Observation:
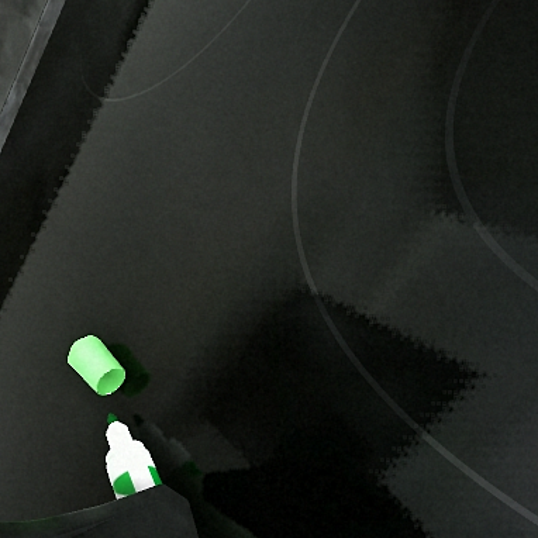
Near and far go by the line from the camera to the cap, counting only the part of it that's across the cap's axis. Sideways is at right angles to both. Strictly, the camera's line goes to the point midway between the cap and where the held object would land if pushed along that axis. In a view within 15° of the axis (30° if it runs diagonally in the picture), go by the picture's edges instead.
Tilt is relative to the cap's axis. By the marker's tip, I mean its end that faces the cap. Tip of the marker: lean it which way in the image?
Left
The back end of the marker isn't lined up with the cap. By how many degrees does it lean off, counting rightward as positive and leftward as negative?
-15°
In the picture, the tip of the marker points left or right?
right
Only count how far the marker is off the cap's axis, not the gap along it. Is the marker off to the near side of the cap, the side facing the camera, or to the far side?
far
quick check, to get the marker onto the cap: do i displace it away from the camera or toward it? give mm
toward the camera, 6.5 mm
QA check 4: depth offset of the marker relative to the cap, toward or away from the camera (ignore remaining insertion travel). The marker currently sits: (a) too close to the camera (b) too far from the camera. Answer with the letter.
b
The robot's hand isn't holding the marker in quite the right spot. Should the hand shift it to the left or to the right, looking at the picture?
It should shift it to the right.
